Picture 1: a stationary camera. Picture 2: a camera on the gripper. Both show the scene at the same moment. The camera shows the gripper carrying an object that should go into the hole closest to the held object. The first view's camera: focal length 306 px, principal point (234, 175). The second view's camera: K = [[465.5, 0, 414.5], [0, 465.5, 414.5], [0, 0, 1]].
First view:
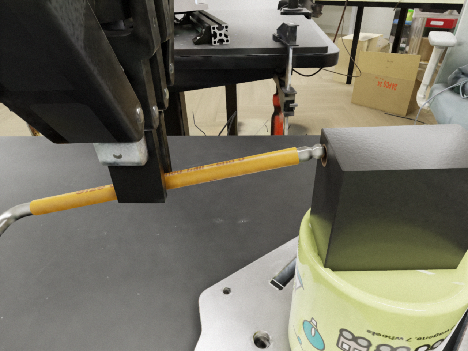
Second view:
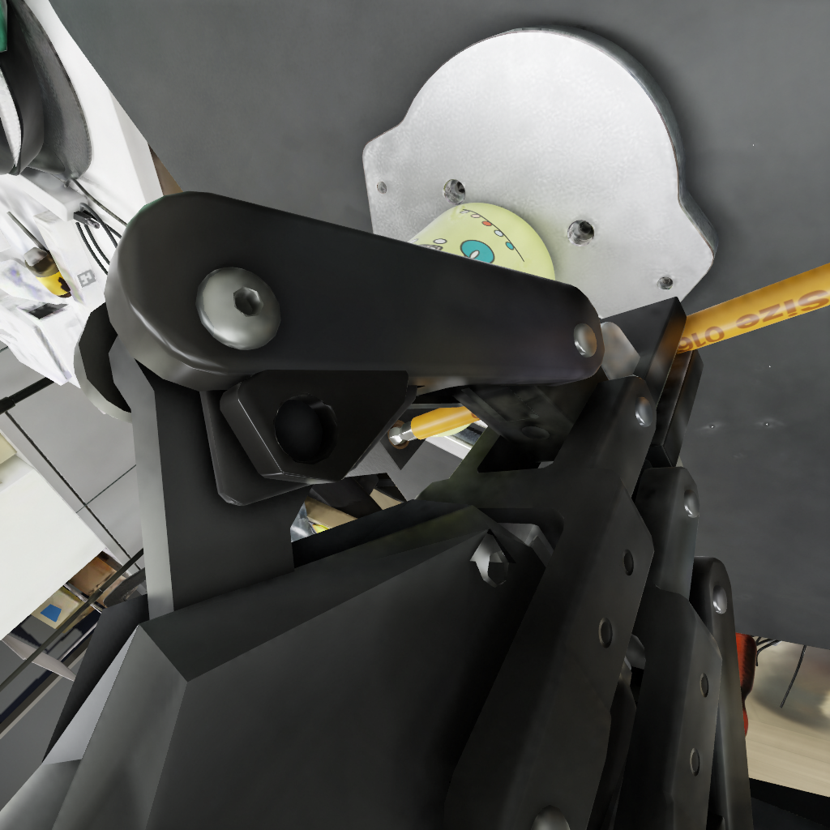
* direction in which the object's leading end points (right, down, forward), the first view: [0.97, -0.19, -0.12]
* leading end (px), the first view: (323, 150)

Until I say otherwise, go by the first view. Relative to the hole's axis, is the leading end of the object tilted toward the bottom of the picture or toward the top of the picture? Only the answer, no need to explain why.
up

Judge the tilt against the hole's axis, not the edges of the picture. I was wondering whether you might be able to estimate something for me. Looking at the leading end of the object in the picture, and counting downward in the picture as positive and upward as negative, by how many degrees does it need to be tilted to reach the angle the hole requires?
+10°
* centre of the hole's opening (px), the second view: (399, 434)
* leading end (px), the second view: (393, 437)
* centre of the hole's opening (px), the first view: (323, 155)
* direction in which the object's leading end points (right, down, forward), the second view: [-0.74, 0.28, 0.61]

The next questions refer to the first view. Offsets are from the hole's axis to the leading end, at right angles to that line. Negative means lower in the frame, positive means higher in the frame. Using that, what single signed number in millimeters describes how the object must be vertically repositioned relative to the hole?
-2 mm

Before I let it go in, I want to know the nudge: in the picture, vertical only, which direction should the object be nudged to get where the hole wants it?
Down

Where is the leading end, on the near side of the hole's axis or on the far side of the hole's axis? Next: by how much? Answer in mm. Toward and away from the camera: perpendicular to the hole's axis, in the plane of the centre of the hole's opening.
near side, 3 mm

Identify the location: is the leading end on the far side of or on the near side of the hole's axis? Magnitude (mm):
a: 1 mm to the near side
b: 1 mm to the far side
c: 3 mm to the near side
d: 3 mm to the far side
c
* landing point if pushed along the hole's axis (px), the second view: (391, 437)
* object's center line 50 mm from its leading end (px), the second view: (520, 391)
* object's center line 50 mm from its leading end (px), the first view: (213, 172)
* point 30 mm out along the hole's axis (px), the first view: (256, 157)
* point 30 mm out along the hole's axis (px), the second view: (462, 422)
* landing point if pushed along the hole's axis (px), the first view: (325, 150)
